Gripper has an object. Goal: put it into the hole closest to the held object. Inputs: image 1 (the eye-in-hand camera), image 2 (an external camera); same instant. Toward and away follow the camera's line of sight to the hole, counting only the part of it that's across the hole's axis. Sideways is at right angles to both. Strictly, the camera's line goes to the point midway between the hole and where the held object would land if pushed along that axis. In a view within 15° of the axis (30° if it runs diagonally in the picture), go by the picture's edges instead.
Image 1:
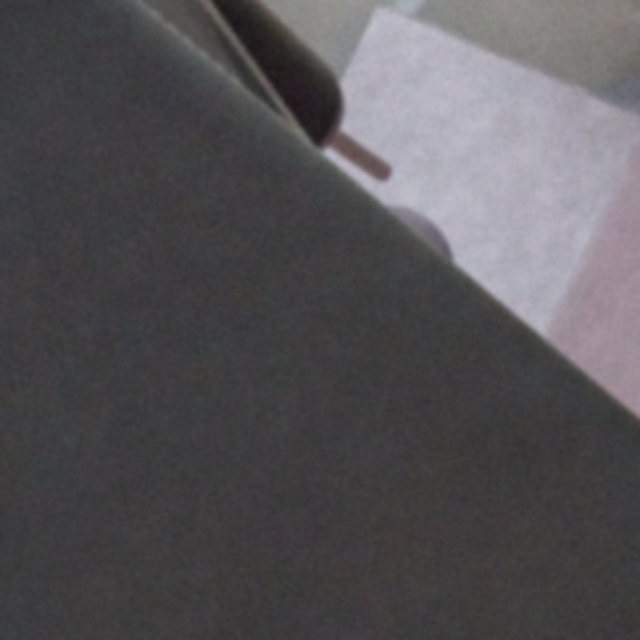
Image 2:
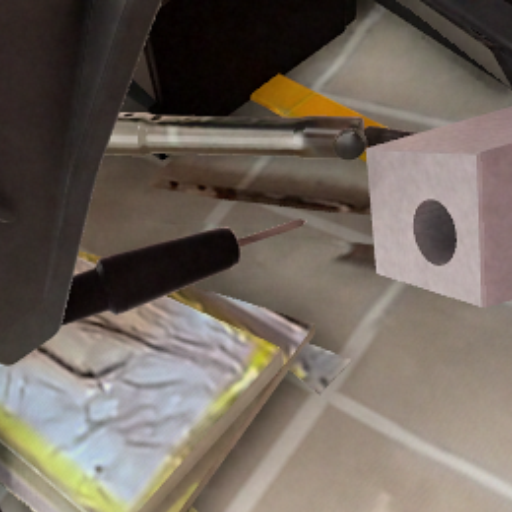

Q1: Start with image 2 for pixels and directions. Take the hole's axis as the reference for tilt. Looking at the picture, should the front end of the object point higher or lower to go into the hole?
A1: lower
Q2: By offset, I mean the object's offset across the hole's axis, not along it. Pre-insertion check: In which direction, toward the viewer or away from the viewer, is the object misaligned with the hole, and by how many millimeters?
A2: Away from the viewer, 4 mm
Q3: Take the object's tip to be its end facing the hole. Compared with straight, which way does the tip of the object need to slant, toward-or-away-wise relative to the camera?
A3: Away from the camera
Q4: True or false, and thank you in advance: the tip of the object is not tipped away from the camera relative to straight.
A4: True
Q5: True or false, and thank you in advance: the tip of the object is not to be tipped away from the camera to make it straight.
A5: False
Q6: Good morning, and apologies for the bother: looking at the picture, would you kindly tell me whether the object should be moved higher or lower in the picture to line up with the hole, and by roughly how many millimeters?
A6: Lower, by 8 mm
